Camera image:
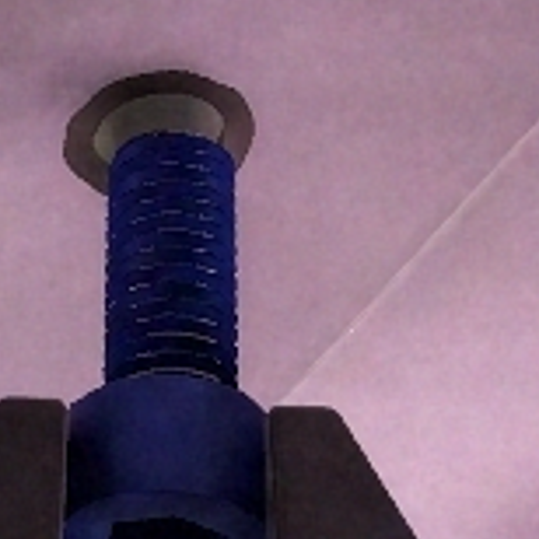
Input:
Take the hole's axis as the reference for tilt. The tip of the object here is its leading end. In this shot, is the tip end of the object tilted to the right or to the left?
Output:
It's tilted to the right.
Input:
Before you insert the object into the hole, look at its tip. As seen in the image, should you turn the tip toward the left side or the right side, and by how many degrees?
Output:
The left side, 10 degrees
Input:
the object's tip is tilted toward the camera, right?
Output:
yes
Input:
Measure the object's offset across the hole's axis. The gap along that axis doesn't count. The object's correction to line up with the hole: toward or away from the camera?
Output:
Away
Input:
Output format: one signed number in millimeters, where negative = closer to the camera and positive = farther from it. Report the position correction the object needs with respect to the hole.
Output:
2
